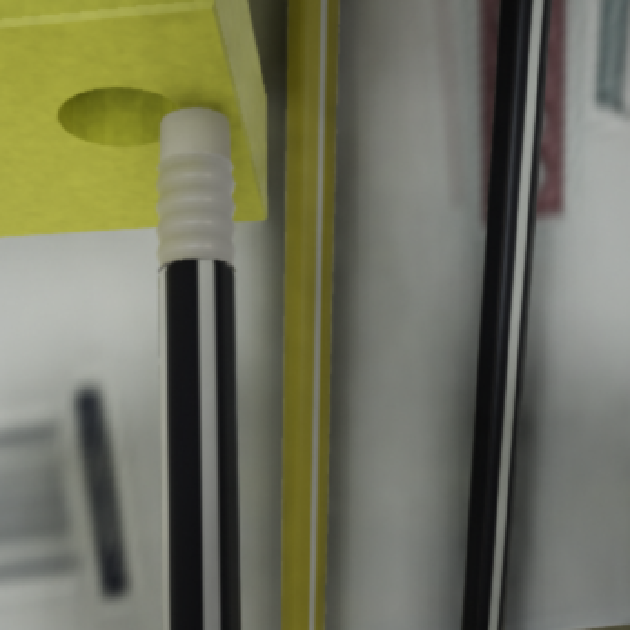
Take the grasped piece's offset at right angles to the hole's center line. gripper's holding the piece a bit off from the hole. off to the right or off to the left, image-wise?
to the right

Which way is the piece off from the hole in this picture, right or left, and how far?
Right, 7.0 mm

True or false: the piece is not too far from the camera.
True

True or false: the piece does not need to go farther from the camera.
False
